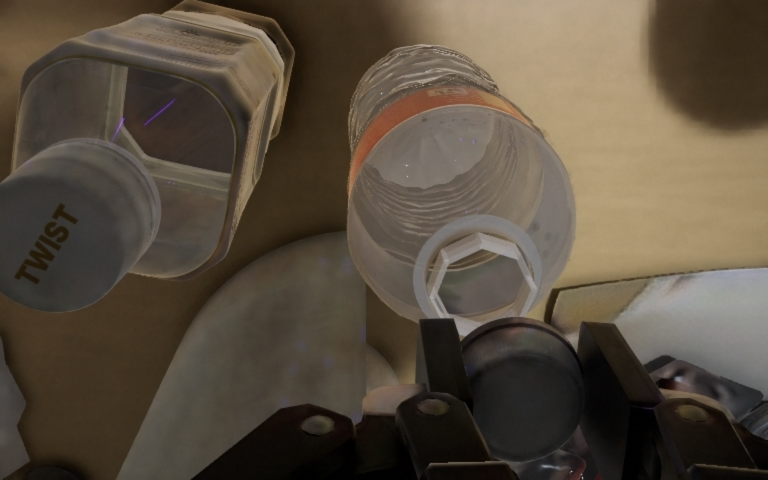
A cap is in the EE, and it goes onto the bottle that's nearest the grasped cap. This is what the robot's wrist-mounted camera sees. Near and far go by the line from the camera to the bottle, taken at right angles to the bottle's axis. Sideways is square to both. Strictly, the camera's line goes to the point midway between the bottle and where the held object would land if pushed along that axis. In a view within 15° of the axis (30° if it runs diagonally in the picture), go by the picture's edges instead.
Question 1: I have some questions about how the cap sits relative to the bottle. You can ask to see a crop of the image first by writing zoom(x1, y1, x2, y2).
zoom(290, 190, 570, 470)
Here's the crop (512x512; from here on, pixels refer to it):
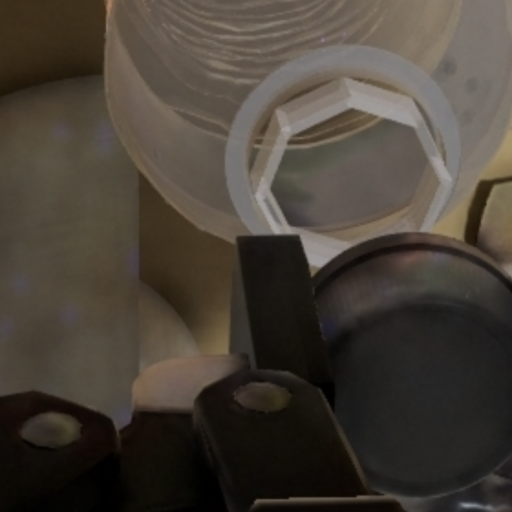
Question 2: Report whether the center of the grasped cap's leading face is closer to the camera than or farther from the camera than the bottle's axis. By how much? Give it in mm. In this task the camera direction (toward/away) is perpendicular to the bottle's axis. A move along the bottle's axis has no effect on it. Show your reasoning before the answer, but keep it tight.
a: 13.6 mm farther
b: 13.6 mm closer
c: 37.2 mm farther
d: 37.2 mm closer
Leading end at [407, 349], bottle at [353, 189]
Gap along the axis ≈ 17.2 mm
Pushed straight on, it lands at [383, 280]
Its miss has a component of 96.3 px farther from the camera
Scale that way ≈ 7.07 px/mm
Offset = 96.3 / 7.07 = 13.6 mm
Answer: a
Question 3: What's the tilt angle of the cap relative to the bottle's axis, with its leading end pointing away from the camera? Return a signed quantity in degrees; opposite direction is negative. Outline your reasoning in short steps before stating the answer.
If it were straight, the cap would be seen about 32° from end-on
It's seen about 30° from end-on
Its rear end leans 32 - 30 = 2° closer to the camera, so its leading end points farther from the camera
Answer: 2
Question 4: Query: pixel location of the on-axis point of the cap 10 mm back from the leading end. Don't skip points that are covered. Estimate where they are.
[422, 393]
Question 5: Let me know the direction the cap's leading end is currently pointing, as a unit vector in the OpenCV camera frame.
[-0.01, -0.31, 0.95]
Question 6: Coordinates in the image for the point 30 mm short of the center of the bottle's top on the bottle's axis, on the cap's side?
[395, 305]
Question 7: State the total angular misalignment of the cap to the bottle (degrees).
3 degrees
